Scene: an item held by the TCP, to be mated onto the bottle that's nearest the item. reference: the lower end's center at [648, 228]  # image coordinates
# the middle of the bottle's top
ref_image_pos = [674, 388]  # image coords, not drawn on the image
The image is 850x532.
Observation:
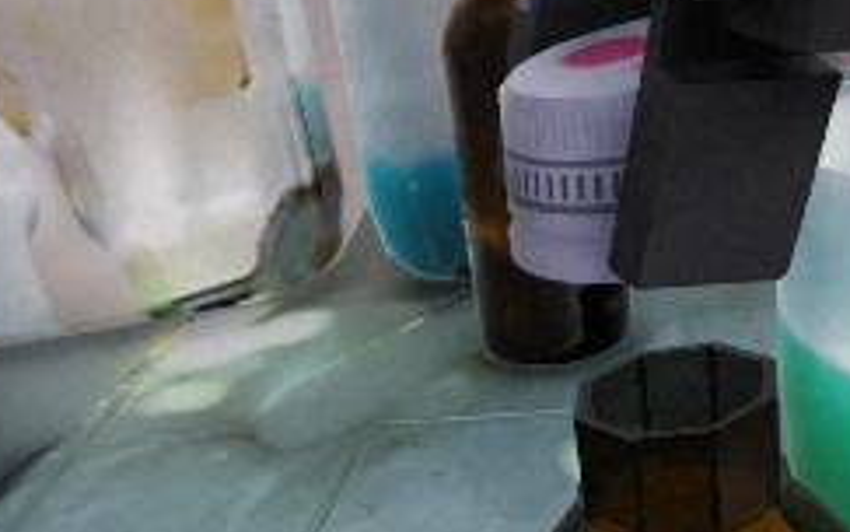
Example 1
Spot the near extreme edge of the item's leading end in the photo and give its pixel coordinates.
[651, 279]

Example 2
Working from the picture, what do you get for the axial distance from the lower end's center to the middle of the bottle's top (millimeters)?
20.5

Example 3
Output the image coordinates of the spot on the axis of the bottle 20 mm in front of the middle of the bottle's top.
[663, 226]

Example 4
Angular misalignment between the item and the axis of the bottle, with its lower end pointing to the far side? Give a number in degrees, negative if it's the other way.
-1.3

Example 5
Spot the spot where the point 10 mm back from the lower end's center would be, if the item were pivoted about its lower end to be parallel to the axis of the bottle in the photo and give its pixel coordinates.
[641, 137]

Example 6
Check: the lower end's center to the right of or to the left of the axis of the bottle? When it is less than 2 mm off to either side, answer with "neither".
neither

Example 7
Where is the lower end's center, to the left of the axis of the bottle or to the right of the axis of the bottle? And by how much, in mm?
1.5 mm left

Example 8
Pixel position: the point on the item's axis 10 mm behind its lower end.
[644, 135]

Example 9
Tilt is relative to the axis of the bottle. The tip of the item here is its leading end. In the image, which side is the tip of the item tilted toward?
Left

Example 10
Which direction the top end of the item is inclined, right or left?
It is inclined to the right.

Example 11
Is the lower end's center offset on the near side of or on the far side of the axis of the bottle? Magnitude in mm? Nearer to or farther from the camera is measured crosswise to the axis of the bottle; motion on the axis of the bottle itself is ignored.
0.7 mm to the near side

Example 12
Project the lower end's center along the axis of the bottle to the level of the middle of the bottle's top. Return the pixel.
[661, 393]

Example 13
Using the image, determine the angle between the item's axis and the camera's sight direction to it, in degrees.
69.6
